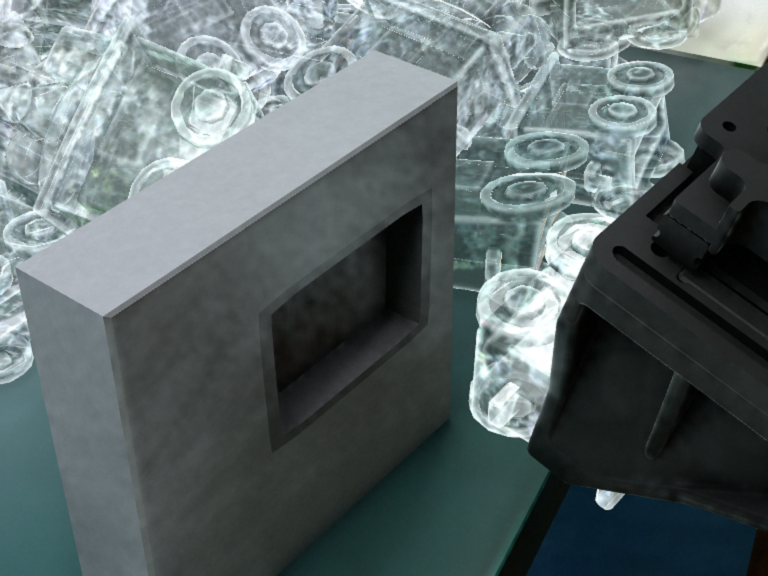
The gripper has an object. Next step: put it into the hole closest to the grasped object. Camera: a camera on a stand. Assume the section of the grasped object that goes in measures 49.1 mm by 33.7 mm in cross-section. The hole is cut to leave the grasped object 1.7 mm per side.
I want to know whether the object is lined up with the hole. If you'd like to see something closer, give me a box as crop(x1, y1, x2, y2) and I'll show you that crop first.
crop(240, 10, 710, 480)
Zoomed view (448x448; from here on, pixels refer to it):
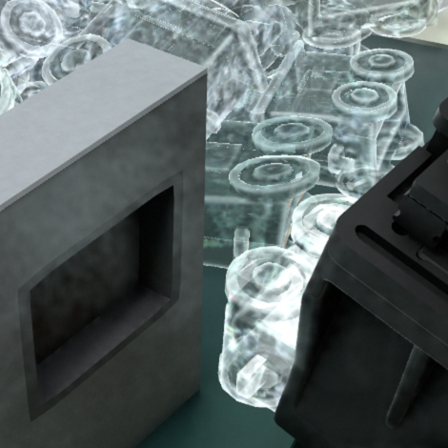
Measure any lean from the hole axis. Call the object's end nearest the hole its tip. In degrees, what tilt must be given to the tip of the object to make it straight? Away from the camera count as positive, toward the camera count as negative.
+3°
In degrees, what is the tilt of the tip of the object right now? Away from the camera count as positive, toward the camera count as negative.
-3°
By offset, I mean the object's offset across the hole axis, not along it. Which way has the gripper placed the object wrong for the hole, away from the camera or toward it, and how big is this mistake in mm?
Away from the camera, 23.2 mm.
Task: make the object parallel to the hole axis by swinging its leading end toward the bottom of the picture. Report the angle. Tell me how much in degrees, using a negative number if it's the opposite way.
3
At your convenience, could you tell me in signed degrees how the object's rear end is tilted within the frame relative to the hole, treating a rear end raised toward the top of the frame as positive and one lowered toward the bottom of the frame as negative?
-3°
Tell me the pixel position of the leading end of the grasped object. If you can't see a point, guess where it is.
x=261, y=279
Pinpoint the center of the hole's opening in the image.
x=107, y=293
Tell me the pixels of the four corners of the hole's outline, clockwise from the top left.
x=29, y=287, x=174, y=181, x=173, y=299, x=38, y=410
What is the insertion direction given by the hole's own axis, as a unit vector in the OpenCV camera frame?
[-0.78, -0.37, 0.50]
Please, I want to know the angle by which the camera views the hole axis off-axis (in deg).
59 deg
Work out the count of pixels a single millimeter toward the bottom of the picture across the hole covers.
4.2
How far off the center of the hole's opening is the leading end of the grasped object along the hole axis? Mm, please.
24.3 mm
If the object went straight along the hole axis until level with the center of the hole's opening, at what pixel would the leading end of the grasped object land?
x=182, y=243
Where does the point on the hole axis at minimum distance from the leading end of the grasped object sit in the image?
x=188, y=334
